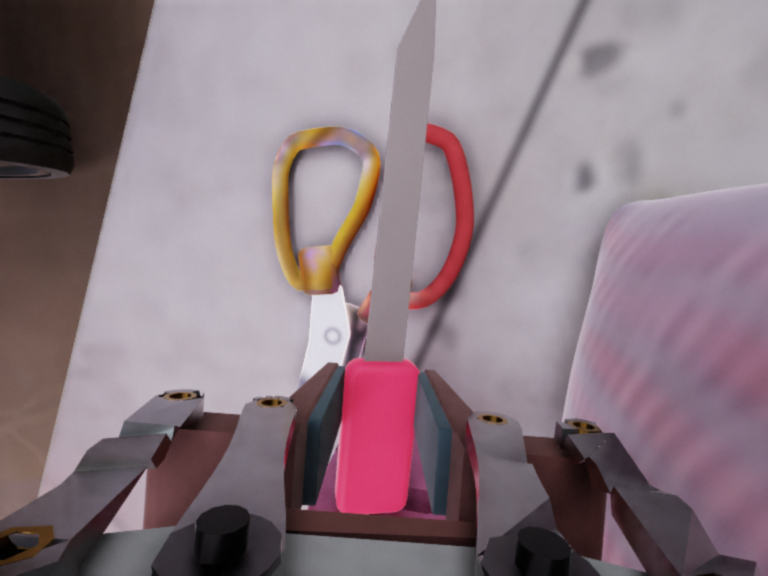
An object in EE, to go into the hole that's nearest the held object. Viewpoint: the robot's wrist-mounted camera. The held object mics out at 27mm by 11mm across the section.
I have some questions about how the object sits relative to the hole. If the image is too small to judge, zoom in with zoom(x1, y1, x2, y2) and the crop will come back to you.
zoom(150, 226, 500, 576)
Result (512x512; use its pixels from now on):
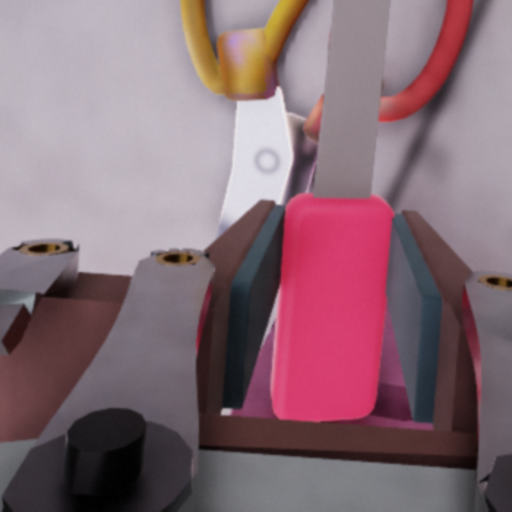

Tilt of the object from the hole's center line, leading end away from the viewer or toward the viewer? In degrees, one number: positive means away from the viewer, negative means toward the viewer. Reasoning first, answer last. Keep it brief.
If it were straight, the object would be seen about 51° from end-on
It's seen about 53° from end-on
Its tail end leans 53 - 51 = 2° away from the viewer, so its leading end points toward the viewer
=> -2

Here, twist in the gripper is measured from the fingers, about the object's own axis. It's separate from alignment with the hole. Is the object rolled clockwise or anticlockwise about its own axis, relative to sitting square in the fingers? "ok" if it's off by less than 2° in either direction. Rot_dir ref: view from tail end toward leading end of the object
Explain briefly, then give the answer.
Across its leading end, its midline runs from (275, 414) to (366, 407)
Square in the fingers, that would run from (275, 406) to (367, 414)
So it's rolled about 13° anticlockwise
=> Anticlockwise

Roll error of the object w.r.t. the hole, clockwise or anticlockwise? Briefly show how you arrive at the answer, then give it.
Across its leading end, its midline runs from (275, 414) to (366, 407)
Matched to the hole, that would run from (277, 402) to (367, 419)
So it's rolled about 21° anticlockwise
=> Anticlockwise

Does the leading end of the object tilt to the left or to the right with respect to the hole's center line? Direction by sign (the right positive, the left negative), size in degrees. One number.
-1

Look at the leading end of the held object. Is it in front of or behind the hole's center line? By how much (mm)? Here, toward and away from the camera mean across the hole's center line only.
8.6 mm in front

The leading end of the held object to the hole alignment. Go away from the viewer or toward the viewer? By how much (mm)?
8.6 mm away

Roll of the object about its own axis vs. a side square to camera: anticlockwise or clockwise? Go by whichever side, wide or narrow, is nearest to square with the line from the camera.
Anticlockwise
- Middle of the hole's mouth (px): (363, 396)
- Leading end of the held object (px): (321, 410)
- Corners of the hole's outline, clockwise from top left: (315, 371), (417, 389), (415, 423), (306, 403)
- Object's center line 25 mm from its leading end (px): (330, 321)
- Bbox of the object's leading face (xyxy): [273, 395, 371, 428]
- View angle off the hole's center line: 52°
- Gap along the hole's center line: 1.1 mm
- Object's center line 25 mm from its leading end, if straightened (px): (328, 323)
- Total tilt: 3°
